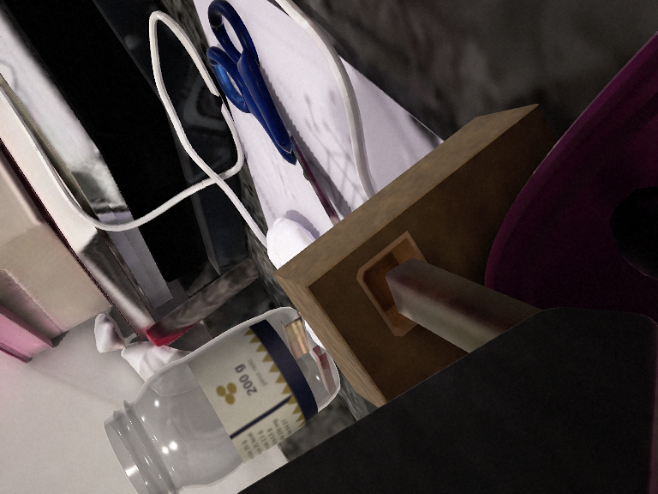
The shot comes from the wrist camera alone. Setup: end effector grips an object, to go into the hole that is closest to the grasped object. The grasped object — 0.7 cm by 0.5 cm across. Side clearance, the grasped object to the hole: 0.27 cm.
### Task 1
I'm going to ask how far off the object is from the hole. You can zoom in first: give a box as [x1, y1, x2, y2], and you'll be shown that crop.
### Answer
[220, 100, 560, 440]
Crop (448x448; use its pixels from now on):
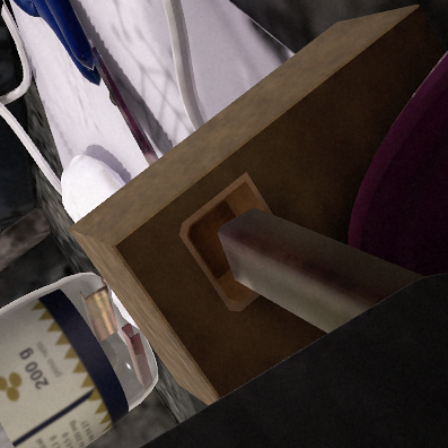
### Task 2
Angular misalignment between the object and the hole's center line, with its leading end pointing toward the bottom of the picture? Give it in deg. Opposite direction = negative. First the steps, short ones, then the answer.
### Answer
Leading end at [245, 245]
20 mm back along its center line: [365, 305]
If it were straight, that would be at [353, 274]
The difference has a component of 26.3 px toward the bottom of the picture
At about 11.67 px/mm, that's 26.3 / 11.67 = 2.3 mm
Its rear end leans asin(2.3 / 20) = 7° that way, so its leading end points toward the top of the picture
So: -7
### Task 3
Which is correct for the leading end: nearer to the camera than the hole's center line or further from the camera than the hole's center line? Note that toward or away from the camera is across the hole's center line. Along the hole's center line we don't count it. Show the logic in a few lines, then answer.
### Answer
Leading end at [245, 245], hole at [240, 244]
Gap along the axis ≈ 13.8 mm
Pushed straight in, it lands at [193, 231]
Its miss has a component of 48.7 px nearer to the camera
Scale that way ≈ 7.21 px/mm
Offset = 48.7 / 7.21 = 6.8 mm
So: nearer
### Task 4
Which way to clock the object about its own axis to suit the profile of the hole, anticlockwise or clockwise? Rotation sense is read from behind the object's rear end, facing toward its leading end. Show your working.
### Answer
Across its leading end, its midline runs from [226, 256] to [263, 234]
Matched to the hole, that would run from [227, 259] to [262, 231]
So it's rolled about 9° clockwise
So: anticlockwise
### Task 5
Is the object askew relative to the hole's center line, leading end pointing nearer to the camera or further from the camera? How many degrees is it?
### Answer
nearer, 6 degrees
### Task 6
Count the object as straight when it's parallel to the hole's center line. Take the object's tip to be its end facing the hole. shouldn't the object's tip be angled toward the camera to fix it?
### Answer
no
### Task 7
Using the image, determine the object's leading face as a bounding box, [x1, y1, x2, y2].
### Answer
[215, 206, 273, 283]
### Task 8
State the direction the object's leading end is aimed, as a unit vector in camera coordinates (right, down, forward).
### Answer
[-0.41, -0.20, 0.89]
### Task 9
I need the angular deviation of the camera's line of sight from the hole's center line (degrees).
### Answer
28 degrees
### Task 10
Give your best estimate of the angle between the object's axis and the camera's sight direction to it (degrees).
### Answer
35 degrees
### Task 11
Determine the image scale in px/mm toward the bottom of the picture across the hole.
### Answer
7.9
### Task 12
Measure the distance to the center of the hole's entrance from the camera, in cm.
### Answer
10.6 cm
